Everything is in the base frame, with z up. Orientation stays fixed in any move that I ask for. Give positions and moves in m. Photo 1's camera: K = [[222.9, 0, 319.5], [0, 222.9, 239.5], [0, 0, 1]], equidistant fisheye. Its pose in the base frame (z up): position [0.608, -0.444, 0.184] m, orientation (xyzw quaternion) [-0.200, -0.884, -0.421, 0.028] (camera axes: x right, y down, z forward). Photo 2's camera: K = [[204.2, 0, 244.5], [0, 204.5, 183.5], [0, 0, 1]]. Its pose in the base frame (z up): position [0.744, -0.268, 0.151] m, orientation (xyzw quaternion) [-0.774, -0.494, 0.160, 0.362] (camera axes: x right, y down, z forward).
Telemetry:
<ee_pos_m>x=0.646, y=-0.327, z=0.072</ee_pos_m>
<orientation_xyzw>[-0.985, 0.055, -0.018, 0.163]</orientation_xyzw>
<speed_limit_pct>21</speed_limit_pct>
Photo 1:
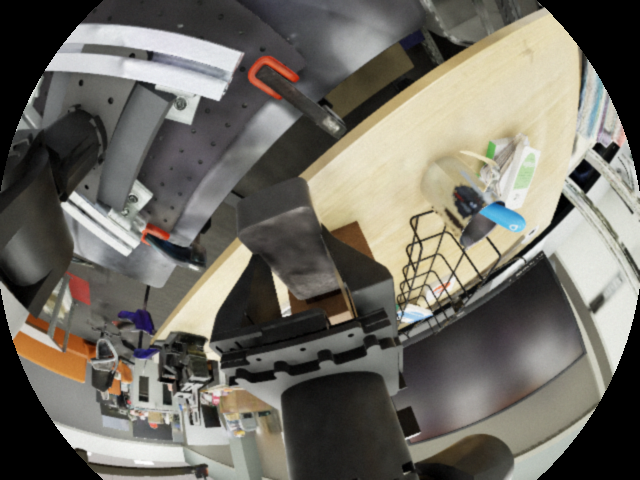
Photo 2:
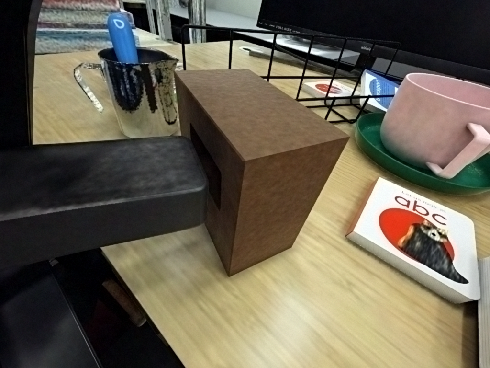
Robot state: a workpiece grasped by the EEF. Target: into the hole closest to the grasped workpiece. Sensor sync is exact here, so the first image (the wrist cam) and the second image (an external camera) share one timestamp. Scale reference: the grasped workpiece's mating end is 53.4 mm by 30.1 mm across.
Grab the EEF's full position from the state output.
x=0.646, y=-0.327, z=0.072
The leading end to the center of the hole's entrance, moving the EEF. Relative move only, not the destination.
x=-0.006, y=0.005, z=0.004
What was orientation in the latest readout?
[-0.985, 0.055, -0.018, 0.163]
